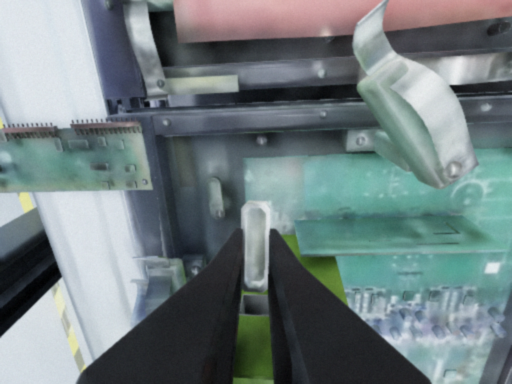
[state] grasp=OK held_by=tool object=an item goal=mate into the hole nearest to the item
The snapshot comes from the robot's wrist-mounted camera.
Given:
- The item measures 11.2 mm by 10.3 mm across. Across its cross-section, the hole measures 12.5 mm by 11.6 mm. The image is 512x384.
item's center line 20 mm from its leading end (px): [256, 239]
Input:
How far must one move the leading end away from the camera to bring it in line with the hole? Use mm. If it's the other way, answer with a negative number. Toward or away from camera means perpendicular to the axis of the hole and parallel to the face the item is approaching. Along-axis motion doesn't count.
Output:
2.7
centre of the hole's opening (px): [255, 304]
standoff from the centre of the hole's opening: 12.1 mm
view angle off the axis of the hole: 46.9°
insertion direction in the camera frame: [0.05, 0.93, 0.37]
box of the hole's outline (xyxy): [239, 294, 270, 315]
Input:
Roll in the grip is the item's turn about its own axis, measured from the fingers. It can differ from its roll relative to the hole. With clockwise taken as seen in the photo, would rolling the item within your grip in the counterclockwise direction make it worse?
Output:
No
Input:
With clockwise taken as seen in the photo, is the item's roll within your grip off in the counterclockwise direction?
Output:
No
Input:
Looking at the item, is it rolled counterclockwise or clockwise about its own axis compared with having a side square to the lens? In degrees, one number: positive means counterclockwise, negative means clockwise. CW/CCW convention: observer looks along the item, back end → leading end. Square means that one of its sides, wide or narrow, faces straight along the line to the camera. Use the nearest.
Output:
-4.6
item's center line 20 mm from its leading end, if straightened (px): [252, 245]
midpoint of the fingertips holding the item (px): [255, 239]
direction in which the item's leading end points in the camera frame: [-0.02, 0.99, 0.11]
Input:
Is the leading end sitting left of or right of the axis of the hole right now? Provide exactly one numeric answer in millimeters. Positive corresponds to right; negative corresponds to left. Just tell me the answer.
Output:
0.1
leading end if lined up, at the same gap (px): [254, 282]
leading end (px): [255, 286]
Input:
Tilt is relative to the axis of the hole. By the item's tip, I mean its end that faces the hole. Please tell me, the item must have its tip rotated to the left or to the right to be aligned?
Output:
To the right.
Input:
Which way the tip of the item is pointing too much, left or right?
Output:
It points too much to the left.
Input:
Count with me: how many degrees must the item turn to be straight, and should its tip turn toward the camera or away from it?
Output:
15.2 degrees, away from the camera.
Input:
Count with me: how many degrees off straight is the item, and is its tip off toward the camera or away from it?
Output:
15.2 degrees, toward the camera.
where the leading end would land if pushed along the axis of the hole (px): [256, 309]
